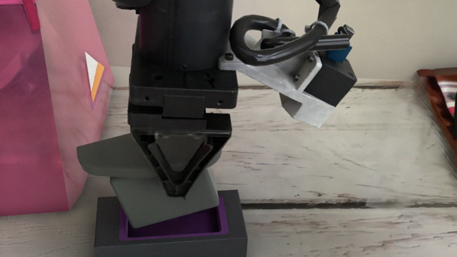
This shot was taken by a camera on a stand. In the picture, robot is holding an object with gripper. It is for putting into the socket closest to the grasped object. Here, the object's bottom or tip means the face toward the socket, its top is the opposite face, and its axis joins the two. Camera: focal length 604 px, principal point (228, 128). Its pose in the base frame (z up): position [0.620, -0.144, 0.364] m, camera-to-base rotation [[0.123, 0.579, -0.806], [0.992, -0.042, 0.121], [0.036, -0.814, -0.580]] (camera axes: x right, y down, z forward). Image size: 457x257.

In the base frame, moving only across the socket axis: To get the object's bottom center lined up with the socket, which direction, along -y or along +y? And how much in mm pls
2 mm -y
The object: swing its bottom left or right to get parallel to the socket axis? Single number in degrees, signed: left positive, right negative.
16
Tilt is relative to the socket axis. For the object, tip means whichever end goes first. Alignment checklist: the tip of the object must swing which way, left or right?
left
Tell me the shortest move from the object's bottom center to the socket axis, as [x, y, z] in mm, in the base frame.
[3.4, -1.9, 0.0]
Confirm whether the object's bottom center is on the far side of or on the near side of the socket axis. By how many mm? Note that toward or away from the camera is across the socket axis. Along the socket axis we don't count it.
3 mm to the far side
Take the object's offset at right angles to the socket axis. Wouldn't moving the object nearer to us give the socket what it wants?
Yes
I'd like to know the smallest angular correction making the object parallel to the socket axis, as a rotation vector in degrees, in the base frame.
[-16, 0, 0]
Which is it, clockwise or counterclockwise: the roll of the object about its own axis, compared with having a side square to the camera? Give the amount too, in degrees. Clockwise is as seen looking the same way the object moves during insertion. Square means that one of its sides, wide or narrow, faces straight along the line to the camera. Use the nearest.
12° clockwise
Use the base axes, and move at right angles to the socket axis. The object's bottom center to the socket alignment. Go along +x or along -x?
+x
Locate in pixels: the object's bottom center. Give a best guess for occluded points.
(175, 203)
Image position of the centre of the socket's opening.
(173, 217)
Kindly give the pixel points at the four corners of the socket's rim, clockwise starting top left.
(126, 203), (216, 198), (222, 231), (126, 237)
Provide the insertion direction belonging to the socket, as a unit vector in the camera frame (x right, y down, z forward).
[-0.04, 0.81, 0.58]
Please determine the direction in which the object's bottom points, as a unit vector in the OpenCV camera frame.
[0.24, 0.77, 0.59]
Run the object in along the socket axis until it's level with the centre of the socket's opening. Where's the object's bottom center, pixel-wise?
(175, 214)
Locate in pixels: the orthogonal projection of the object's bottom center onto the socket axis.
(173, 206)
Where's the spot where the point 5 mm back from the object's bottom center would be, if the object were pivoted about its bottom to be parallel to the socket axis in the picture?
(175, 198)
